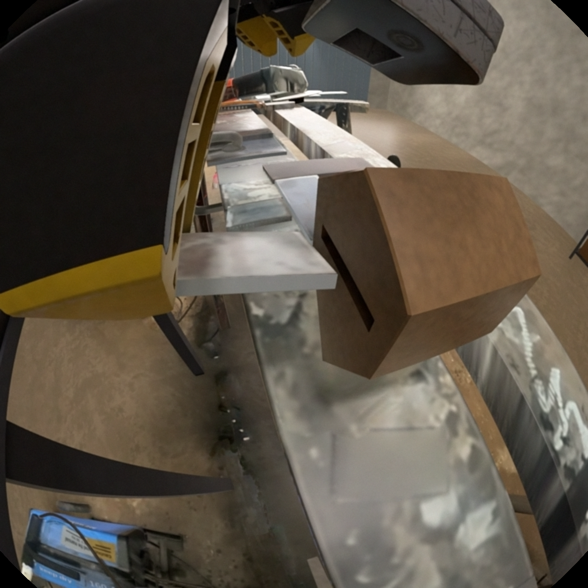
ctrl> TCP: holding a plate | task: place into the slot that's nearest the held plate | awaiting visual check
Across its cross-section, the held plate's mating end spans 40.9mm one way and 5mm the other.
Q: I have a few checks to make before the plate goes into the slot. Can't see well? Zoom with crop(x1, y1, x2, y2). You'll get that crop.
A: crop(110, 160, 430, 480)
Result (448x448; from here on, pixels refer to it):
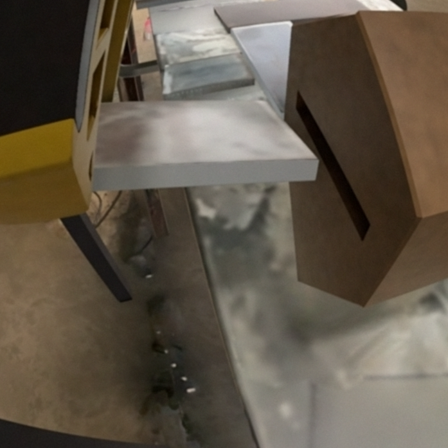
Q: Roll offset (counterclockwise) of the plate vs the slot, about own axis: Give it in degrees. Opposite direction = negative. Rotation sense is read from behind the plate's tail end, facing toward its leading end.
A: +20
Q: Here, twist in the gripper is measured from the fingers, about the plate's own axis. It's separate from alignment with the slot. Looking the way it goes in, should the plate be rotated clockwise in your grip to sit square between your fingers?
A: Yes
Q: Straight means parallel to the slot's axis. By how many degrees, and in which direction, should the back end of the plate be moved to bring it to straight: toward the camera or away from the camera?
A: 5°, away from the camera
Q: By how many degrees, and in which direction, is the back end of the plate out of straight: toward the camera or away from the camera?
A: 5°, toward the camera
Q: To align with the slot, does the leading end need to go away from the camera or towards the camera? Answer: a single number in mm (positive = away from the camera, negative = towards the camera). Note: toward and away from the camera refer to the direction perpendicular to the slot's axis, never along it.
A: -11.6
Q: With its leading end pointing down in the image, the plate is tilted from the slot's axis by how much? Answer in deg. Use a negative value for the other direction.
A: +8
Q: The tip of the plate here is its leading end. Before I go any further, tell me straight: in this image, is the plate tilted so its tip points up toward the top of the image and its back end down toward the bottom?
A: No
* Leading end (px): (288, 133)
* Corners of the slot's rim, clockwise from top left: (297, 89), (370, 224), (362, 242), (295, 108)
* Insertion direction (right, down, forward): [0.97, -0.18, 0.17]
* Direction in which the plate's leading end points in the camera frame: [0.96, -0.05, 0.27]
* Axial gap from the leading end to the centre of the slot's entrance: 4.7 mm
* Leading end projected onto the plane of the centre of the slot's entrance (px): (306, 130)
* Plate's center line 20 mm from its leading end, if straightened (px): (208, 146)
